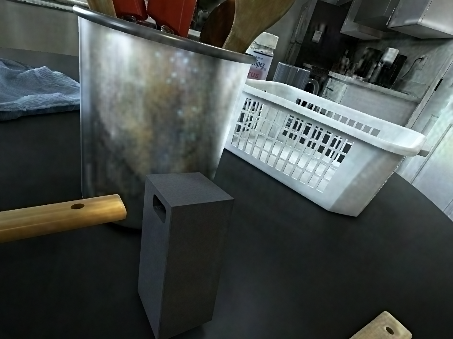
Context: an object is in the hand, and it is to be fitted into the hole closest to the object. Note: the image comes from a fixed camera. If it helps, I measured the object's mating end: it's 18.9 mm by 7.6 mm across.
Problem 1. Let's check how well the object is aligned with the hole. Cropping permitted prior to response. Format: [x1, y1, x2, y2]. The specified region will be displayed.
[0, 80, 240, 320]
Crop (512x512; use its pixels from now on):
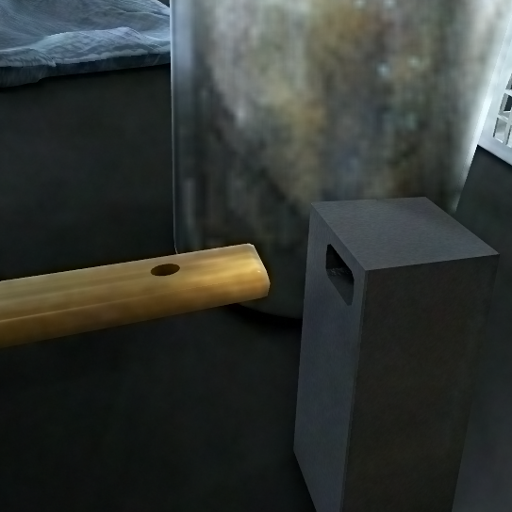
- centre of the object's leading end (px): (262, 268)
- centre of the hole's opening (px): (338, 273)
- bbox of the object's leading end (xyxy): [254, 243, 272, 294]
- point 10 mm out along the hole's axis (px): (297, 279)
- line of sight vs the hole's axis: 72°
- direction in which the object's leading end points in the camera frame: [0.84, -0.10, 0.54]
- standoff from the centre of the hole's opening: 16 mm
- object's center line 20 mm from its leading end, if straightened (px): (167, 278)
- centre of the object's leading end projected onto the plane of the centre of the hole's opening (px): (329, 260)

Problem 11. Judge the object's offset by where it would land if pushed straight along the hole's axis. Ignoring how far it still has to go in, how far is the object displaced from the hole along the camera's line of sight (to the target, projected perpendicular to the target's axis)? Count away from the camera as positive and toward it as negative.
+6 mm

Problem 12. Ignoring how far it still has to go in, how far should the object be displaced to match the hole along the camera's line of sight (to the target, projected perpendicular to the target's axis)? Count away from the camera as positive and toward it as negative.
-6 mm
